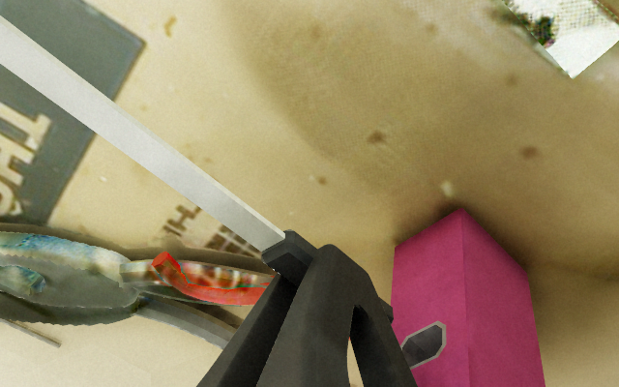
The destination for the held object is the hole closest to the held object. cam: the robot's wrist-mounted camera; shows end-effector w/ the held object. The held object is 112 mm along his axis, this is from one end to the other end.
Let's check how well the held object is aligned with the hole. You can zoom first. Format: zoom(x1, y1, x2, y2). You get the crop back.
zoom(340, 267, 460, 387)
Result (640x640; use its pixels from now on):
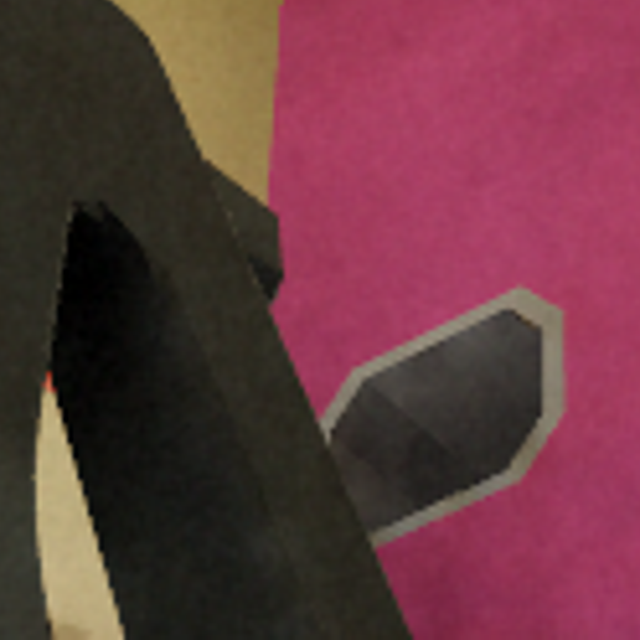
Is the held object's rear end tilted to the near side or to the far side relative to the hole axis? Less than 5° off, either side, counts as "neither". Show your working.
Leading end at [215, 297]
10 mm back along its center line: [79, 196]
If it were straight, that would be at [63, 168]
The difference has a component of 24.8 px to the near side
At about 11.26 px/mm, that's 24.8 / 11.26 = 2.2 mm
Its rear end leans asin(2.2 / 10) = 13° that way, so its leading end points to the far side
Answer: Near side
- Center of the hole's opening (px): [433, 422]
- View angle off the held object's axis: 46°
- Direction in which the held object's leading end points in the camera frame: [0.65, 0.54, 0.54]
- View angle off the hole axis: 54°
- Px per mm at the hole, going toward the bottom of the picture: 21.8
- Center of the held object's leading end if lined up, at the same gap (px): [243, 258]
